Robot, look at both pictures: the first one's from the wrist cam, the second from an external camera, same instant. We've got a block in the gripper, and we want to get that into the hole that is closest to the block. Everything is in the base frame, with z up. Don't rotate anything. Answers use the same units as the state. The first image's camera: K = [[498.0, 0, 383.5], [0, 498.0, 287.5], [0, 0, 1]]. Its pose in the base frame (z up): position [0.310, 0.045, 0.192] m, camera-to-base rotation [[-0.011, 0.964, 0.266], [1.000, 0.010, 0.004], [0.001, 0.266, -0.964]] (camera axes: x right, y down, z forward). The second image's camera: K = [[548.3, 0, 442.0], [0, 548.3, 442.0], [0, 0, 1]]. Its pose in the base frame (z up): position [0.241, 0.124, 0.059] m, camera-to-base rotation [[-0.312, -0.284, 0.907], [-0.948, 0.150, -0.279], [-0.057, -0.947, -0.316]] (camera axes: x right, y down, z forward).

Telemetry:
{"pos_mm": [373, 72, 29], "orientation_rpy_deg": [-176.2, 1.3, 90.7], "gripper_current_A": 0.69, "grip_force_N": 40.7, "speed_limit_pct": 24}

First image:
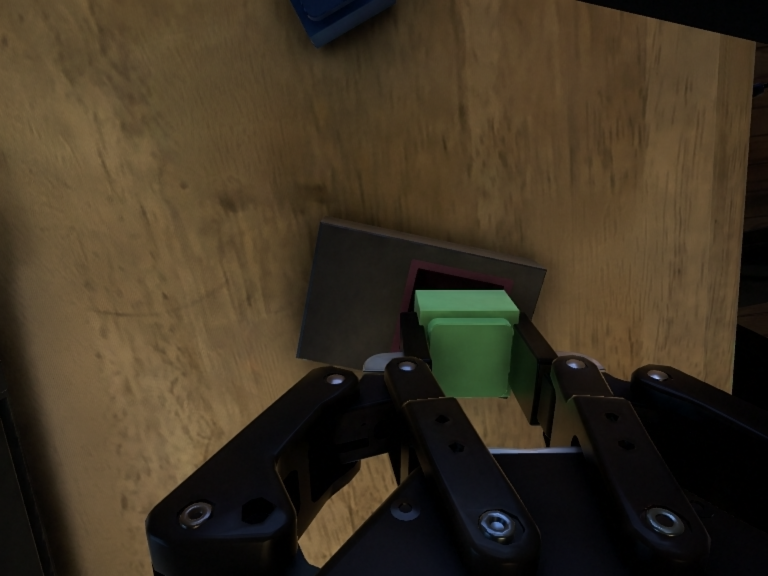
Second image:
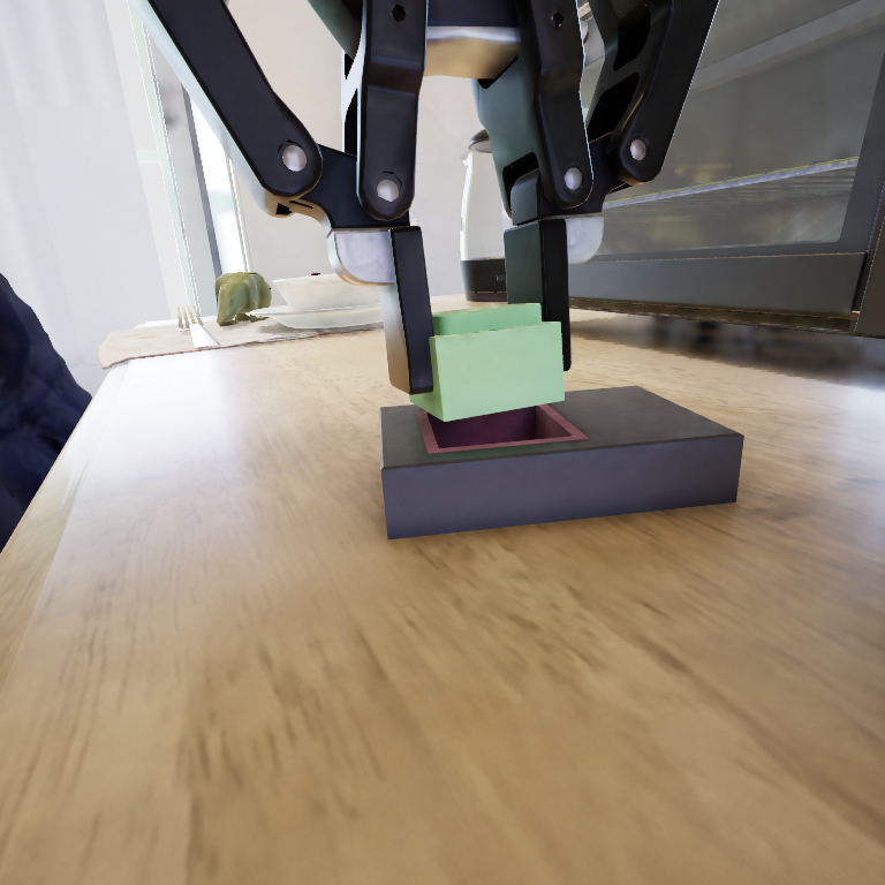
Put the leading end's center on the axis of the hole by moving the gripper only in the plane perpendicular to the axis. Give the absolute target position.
[370, 70, 29]
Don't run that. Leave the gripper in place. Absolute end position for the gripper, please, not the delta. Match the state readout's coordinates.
[373, 72, 29]
